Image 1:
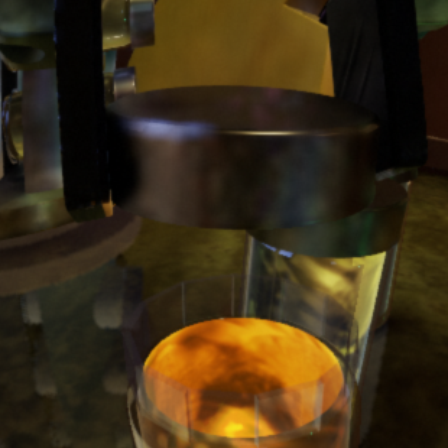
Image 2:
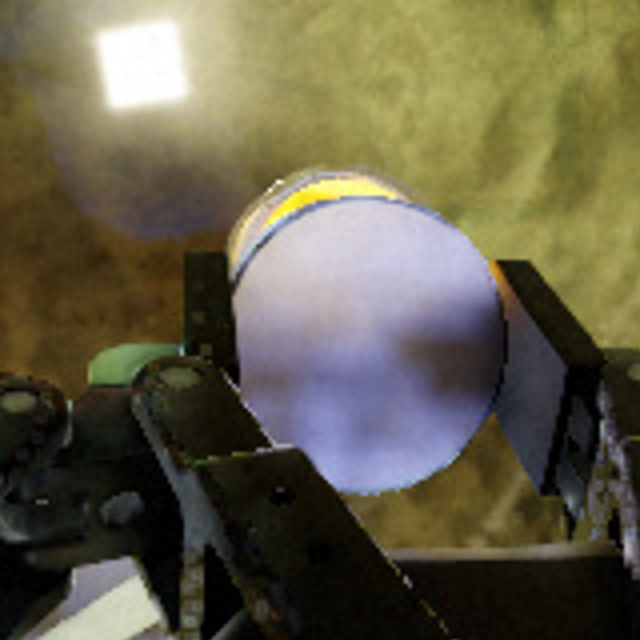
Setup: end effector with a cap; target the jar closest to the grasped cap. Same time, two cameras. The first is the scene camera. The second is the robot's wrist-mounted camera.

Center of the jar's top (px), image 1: (242, 324)
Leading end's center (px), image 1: (240, 179)
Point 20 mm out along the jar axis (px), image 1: (247, 208)
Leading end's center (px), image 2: (353, 338)
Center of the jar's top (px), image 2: (350, 272)
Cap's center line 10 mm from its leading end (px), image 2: (362, 341)
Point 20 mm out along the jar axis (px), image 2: (364, 268)
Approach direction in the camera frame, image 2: [0.03, 0.10, 0.99]
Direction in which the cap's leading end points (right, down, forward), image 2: [0.02, 0.09, 1.00]
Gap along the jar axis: 20.9 mm
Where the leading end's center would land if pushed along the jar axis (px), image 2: (340, 335)
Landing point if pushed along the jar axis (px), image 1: (234, 291)
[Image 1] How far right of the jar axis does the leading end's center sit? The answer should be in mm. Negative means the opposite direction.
-1.5
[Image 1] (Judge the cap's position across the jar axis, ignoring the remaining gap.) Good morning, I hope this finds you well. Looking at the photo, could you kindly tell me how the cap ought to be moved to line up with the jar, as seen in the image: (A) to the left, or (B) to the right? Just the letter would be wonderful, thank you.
B
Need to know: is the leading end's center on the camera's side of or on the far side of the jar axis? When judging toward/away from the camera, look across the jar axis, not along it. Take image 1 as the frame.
Far side
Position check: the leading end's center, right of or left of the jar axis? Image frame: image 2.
Left
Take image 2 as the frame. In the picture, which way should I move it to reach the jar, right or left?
right
